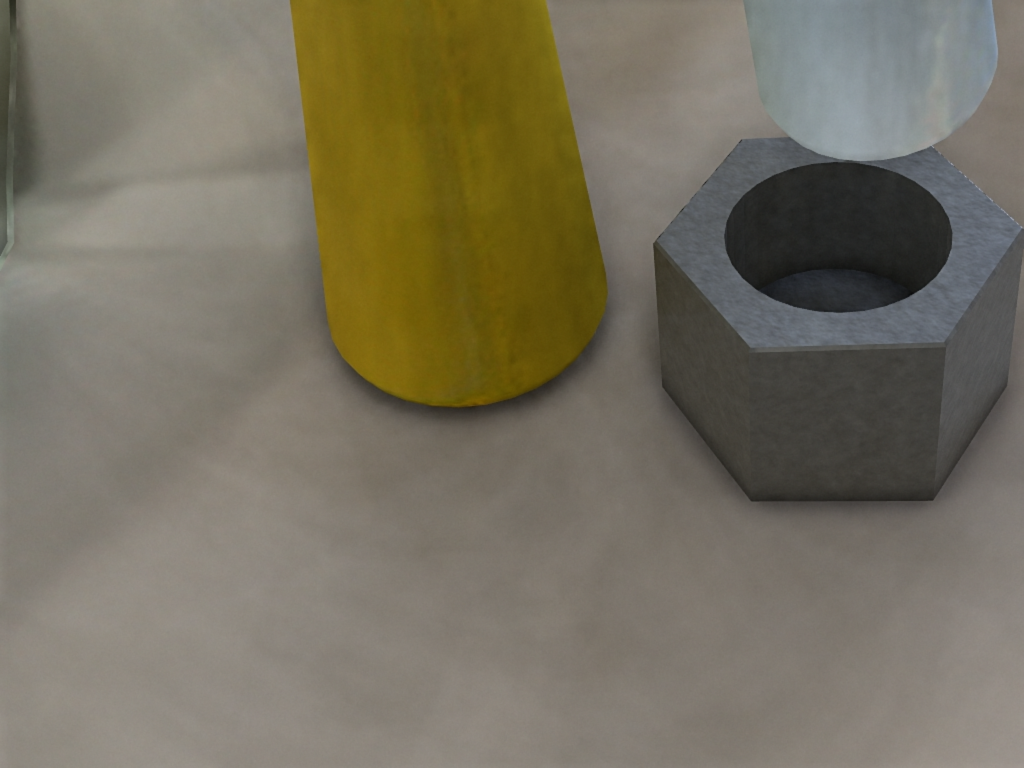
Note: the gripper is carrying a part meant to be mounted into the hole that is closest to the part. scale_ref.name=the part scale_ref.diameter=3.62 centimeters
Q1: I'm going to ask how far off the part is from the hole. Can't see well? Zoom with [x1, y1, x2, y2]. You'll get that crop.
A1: [524, 0, 1024, 500]
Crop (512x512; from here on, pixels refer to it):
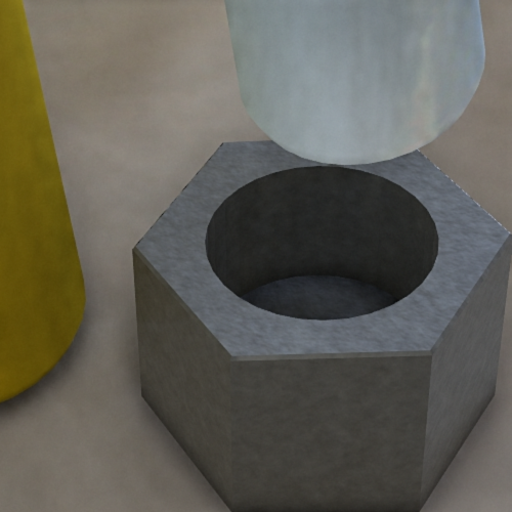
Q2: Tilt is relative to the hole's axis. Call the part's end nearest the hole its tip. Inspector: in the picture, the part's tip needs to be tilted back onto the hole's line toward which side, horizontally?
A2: Left
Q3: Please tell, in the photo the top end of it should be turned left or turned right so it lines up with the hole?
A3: right
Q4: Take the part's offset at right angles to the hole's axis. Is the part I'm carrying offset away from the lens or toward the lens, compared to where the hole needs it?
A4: It's offset toward the lens.
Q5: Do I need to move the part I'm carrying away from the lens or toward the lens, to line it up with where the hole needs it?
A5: I need to move it away from the lens.
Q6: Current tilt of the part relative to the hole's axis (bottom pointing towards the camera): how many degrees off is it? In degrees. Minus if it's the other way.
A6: -6
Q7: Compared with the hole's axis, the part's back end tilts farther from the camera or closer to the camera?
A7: closer
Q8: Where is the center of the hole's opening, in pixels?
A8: (320, 240)
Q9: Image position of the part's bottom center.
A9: (362, 84)
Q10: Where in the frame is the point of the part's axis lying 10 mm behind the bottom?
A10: (355, 35)
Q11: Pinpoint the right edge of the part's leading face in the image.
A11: (480, 73)
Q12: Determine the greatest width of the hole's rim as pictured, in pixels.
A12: 233 px
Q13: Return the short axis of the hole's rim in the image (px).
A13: 153 px
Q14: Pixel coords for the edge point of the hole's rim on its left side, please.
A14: (205, 237)
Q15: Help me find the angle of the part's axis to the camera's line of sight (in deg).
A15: 47°
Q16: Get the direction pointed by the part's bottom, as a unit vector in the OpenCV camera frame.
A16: [0.25, 0.61, 0.75]
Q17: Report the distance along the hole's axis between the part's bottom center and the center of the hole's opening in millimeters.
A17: 32 mm
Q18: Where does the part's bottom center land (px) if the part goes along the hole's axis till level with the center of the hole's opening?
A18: (355, 244)
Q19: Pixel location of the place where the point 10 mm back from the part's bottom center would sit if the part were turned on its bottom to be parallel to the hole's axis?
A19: (365, 29)
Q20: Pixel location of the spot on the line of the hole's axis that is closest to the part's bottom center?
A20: (325, 80)
